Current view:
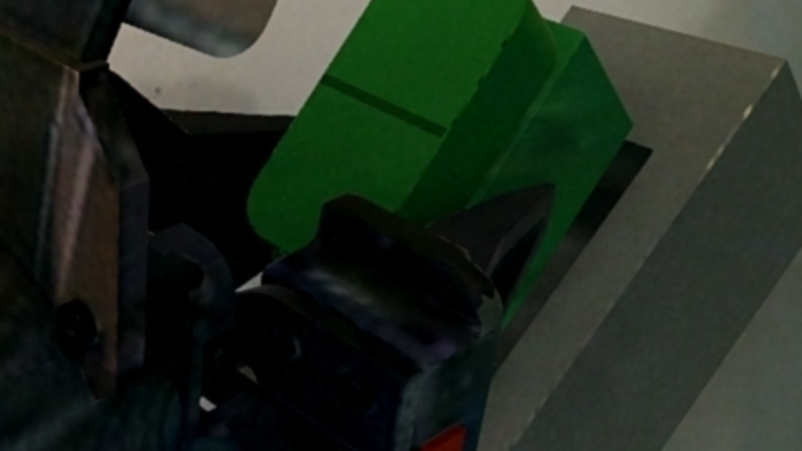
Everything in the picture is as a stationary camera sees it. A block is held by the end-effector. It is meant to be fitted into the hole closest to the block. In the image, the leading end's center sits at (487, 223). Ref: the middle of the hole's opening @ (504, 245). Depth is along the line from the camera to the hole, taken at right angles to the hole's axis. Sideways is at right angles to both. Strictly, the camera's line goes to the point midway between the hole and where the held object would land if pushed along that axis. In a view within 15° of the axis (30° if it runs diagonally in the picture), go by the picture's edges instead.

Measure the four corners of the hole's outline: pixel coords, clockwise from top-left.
(529, 107), (655, 149), (475, 401), (363, 335)
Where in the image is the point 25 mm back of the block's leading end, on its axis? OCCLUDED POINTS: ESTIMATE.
(445, 176)
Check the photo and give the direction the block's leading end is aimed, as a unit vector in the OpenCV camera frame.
[0.52, 0.35, 0.78]
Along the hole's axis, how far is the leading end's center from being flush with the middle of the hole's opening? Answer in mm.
9 mm
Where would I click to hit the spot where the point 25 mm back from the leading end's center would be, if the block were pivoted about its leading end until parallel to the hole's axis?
(437, 157)
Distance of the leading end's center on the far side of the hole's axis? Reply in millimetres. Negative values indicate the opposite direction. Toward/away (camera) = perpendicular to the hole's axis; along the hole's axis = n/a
0
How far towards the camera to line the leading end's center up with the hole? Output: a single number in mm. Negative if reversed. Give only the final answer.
0
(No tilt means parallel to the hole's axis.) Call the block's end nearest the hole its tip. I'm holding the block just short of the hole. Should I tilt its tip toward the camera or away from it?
Toward the camera.
